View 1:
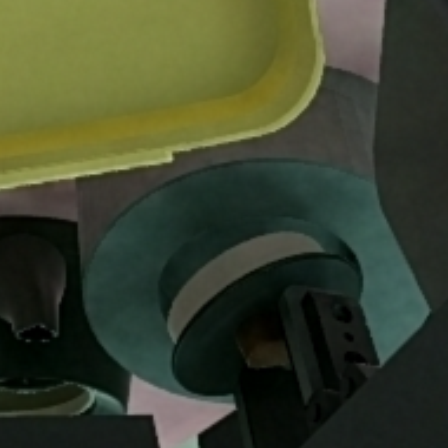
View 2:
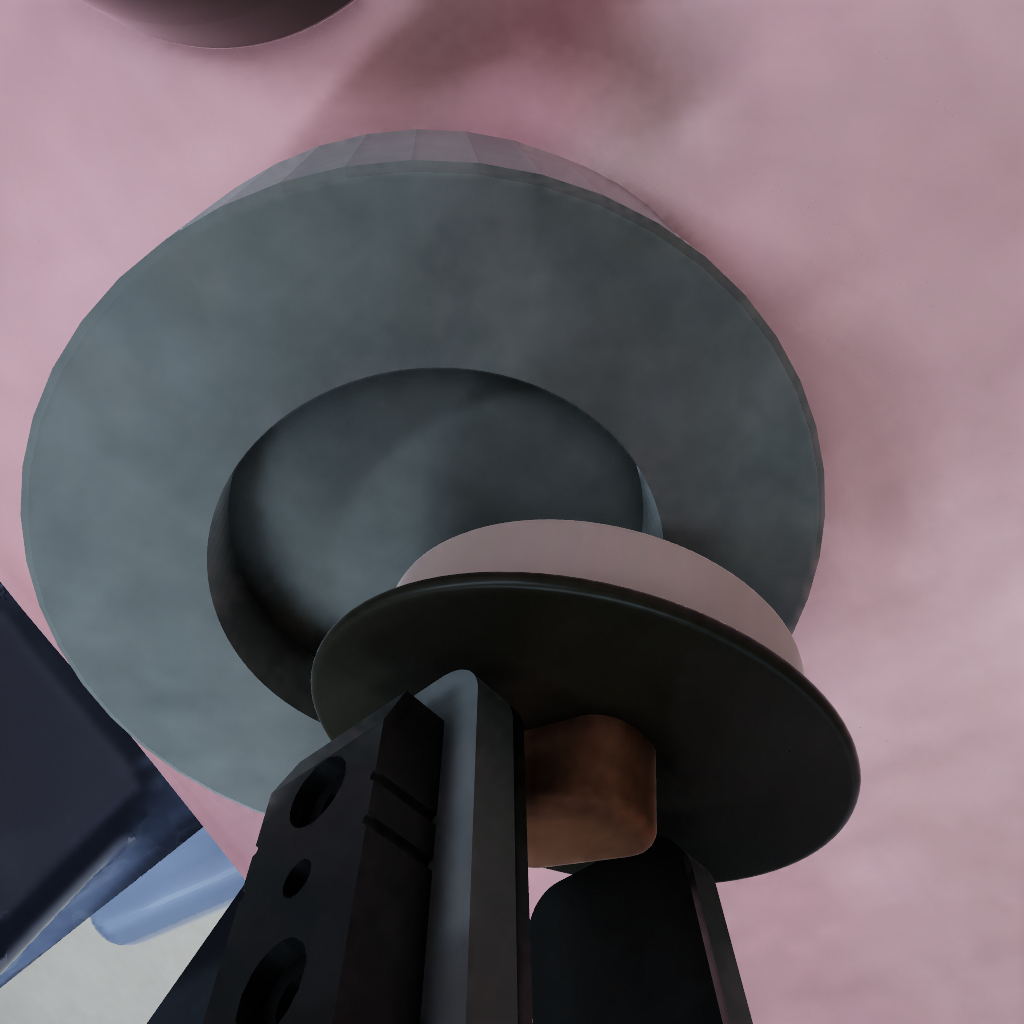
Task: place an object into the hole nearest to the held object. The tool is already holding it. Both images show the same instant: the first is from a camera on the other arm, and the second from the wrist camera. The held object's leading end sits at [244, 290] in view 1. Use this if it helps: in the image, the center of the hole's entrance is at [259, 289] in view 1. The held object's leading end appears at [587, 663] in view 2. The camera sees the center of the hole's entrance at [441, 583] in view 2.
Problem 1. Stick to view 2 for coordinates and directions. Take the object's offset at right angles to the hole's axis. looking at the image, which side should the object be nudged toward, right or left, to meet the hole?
left

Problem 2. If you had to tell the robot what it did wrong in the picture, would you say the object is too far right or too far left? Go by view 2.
I'd say it's too far right.

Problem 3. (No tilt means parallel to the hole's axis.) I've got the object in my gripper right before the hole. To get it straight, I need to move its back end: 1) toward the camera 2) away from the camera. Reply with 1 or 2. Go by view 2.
1

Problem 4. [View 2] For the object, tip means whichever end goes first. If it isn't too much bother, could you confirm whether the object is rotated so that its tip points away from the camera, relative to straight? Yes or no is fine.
No

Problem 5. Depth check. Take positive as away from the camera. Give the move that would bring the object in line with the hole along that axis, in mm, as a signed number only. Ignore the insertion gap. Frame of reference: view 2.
-4.3

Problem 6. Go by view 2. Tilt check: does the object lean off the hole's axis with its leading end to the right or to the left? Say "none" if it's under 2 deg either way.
right

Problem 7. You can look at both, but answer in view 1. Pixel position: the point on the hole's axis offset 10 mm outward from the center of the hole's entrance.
[264, 315]

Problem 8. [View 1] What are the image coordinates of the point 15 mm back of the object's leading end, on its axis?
[270, 332]

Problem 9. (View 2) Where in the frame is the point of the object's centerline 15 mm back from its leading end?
[564, 774]

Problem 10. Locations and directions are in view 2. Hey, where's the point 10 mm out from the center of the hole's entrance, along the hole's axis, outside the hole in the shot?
[442, 628]

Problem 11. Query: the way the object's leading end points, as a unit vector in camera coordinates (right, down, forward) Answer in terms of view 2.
[0.23, -0.69, 0.69]

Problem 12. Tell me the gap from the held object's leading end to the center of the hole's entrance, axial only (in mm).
15.2

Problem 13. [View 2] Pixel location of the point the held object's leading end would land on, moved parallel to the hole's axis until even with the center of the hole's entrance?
[569, 591]

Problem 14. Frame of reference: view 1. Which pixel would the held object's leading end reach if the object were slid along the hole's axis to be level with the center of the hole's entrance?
[238, 251]
